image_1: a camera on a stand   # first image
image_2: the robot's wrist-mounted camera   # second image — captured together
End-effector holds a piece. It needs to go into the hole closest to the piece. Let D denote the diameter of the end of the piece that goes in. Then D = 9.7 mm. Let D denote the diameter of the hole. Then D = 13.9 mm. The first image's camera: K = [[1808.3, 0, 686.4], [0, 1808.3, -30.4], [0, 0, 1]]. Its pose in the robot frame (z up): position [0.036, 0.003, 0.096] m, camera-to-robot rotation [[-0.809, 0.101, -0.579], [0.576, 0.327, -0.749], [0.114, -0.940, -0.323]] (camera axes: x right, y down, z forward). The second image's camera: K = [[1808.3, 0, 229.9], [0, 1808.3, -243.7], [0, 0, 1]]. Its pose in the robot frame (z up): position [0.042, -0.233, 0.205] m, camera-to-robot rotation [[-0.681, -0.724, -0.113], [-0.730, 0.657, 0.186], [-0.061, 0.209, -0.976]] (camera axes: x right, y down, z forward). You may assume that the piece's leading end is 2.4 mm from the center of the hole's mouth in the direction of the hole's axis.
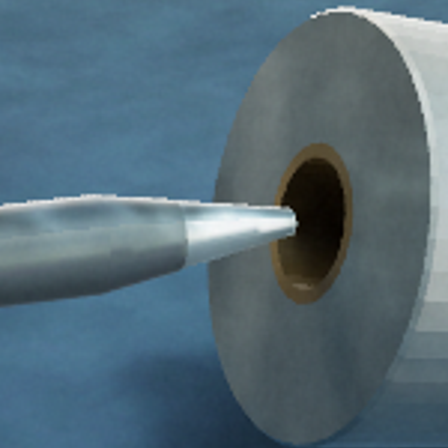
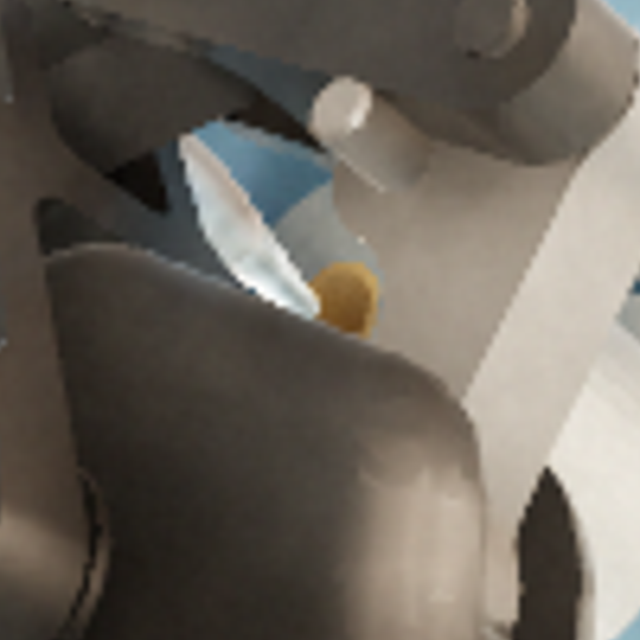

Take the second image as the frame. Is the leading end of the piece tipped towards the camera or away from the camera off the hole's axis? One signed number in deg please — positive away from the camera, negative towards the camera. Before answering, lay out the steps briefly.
Leading end at x=311, y=313
10 mm back along its center line: x=256, y=258
If it were straight, that would be at x=256, y=269
The difference has a component of 8.7 px away from the camera
At about 4.67 px/mm, that's 8.7 / 4.67 = 1.9 mm
Its rear end leans asin(1.9 / 10) = 11° that way, so its leading end points towards the camera
=> -11

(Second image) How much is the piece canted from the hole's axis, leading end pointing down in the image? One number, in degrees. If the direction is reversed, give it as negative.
+6
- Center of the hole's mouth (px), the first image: x=310, y=222
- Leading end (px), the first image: x=290, y=221
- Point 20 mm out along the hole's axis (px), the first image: x=131, y=207
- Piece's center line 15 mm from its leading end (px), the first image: x=150, y=238
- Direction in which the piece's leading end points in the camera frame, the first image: [0.81, -0.03, 0.59]
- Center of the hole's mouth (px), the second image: x=326, y=322
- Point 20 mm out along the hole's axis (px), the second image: x=215, y=234
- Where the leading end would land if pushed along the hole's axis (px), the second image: x=324, y=323
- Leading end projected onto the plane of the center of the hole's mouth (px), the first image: x=311, y=223

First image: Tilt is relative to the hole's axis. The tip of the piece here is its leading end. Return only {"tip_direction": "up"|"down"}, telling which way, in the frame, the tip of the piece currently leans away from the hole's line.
{"tip_direction": "up"}
